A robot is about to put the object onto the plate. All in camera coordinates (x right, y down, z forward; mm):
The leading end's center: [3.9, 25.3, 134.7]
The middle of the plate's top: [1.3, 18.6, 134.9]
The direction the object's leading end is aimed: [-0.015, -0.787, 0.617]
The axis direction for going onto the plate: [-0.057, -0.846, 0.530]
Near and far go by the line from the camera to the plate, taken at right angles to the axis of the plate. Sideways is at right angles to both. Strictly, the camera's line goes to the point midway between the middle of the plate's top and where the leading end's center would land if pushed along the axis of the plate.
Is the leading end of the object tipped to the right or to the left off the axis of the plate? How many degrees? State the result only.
right, 2°
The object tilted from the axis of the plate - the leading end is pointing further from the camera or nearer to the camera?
further
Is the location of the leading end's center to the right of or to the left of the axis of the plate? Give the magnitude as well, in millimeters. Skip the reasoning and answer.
right, 2.2 mm
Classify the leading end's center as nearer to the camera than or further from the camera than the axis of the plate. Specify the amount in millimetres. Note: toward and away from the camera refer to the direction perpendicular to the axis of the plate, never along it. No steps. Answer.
further, 3.4 mm
